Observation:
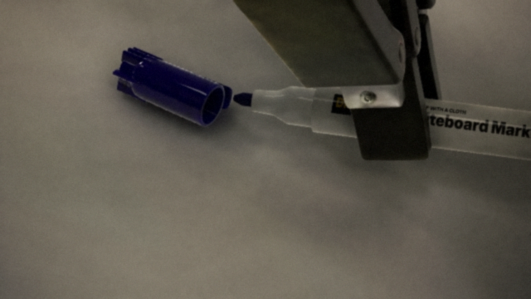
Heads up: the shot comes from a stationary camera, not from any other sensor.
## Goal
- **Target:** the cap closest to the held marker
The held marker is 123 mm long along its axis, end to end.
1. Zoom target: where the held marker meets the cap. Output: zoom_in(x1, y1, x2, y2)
zoom_in(150, 20, 320, 190)
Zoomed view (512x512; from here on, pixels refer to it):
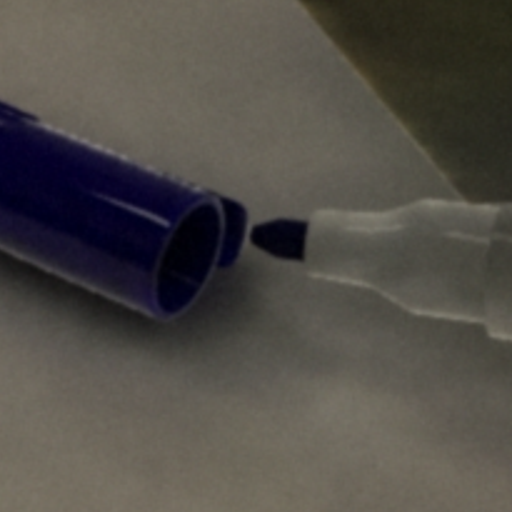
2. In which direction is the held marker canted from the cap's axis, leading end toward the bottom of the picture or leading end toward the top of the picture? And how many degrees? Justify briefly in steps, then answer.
Leading end at (248, 234)
20 mm back along its center line: (424, 256)
If it were straight, that would be at (405, 300)
The difference has a component of 47.9 px toward the top of the picture
At about 9.28 px/mm, that's 47.9 / 9.28 = 5.2 mm
Its tail end leans asin(5.2 / 20) = 15° that way, so its leading end points toward the bottom of the picture
Final answer: down, 15 degrees
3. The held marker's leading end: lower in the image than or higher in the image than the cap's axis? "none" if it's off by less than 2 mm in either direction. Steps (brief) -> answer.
Leading end at (248, 234), cap at (188, 258)
Gap along the axis ≈ 8.4 mm
Pushed straight in, it lands at (184, 207)
Its miss has a component of 45.4 px toward the top of the picture
Scale that way ≈ 8.93 px/mm
Offset = 45.4 / 8.93 = 5.1 mm
Final answer: higher
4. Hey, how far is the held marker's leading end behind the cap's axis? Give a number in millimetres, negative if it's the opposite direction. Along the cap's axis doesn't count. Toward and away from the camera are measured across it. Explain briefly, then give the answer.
Leading end at (248, 234), cap at (188, 258)
Gap along the axis ≈ 8.4 mm
Pushed straight in, it lands at (184, 207)
Its miss has a component of 23.2 px toward the viewer
Scale that way ≈ 3.8 px/mm
Offset = 23.2 / 3.8 = 6.1 mm
Final answer: -6.1
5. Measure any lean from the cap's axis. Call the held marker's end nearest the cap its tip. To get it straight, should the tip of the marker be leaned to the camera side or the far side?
Lean it 7° to the far side.
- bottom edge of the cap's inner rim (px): (165, 312)
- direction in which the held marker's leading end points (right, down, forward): [-0.96, -0.13, 0.25]
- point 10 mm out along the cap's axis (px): (263, 290)
